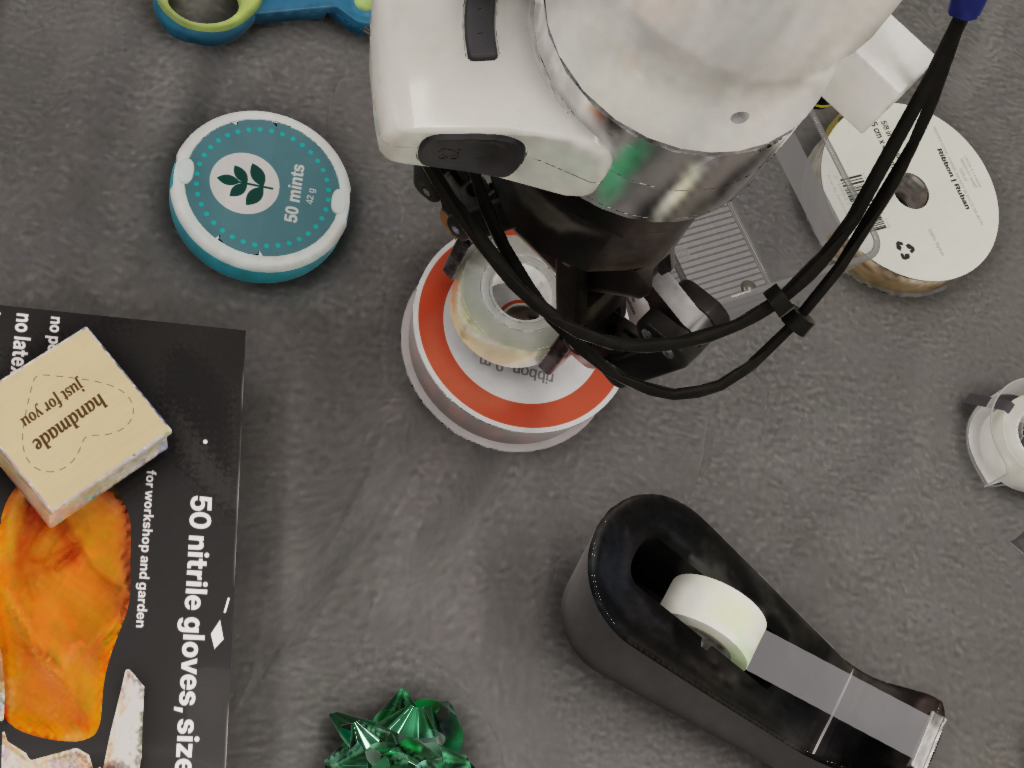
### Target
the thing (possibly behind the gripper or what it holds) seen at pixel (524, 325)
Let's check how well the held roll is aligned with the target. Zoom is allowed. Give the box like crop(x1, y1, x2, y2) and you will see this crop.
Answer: crop(250, 240, 680, 670)
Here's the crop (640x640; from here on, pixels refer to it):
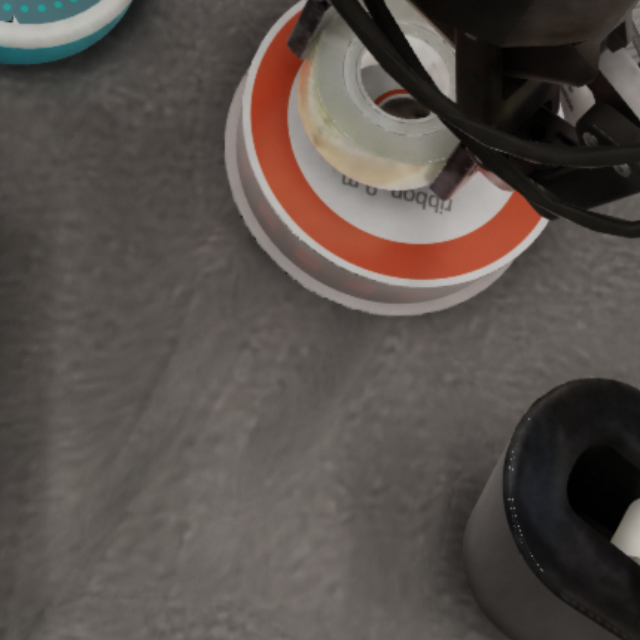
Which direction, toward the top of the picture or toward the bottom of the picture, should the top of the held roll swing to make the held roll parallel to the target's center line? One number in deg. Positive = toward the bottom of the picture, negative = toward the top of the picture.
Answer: 0
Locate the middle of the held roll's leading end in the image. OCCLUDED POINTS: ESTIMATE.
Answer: [392, 108]
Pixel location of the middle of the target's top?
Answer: [408, 127]
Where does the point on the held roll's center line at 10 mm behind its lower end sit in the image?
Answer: [402, 93]
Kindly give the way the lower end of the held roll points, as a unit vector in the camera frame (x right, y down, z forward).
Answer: [-0.27, 0.37, 0.89]
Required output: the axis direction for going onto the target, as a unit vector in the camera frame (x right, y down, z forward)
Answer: [-0.28, 0.37, 0.89]
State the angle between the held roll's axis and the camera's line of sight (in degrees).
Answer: 30
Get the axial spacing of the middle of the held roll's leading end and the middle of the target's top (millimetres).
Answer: 12
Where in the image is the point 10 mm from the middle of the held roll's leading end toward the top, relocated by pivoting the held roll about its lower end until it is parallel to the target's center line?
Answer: [402, 93]
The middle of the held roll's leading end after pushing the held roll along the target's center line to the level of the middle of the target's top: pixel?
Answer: [380, 125]
